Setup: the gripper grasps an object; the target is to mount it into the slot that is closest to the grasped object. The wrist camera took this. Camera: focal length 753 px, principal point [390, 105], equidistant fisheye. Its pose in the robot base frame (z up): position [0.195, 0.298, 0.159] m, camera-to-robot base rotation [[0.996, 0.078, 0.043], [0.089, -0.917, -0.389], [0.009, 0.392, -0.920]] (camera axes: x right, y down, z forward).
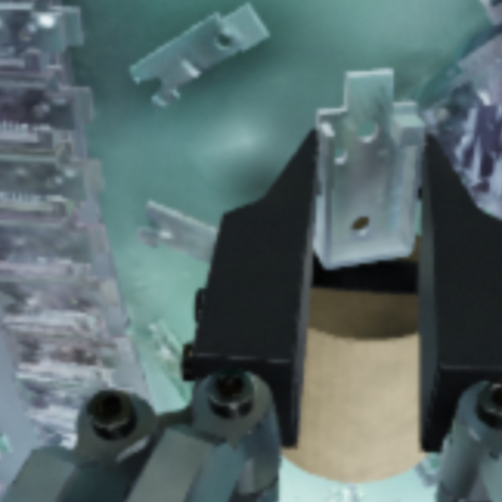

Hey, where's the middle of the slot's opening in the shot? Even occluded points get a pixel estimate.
[363, 274]
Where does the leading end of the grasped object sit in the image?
[363, 253]
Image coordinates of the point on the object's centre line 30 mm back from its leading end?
[372, 118]
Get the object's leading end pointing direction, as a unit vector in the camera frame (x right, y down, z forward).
[-0.07, 0.90, 0.43]
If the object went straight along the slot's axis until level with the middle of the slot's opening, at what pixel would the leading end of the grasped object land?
[361, 277]
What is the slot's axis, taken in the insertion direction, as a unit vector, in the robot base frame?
[0.00, -1.00, 0.00]
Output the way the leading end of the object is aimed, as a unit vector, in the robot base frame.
[0.02, -1.00, -0.04]
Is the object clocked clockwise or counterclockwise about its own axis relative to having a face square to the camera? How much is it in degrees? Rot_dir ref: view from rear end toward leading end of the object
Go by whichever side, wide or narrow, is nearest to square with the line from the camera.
counterclockwise, 21 degrees
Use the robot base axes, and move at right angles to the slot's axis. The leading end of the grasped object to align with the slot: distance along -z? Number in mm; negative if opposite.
+0.9
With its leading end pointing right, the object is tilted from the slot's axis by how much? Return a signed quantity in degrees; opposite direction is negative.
+1
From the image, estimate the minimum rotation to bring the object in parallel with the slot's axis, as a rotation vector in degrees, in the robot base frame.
[-2, 0, -1]
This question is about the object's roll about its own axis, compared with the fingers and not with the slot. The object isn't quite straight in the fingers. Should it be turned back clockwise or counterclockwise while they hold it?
It should be turned back clockwise, 20 degrees.
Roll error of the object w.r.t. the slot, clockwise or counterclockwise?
counterclockwise
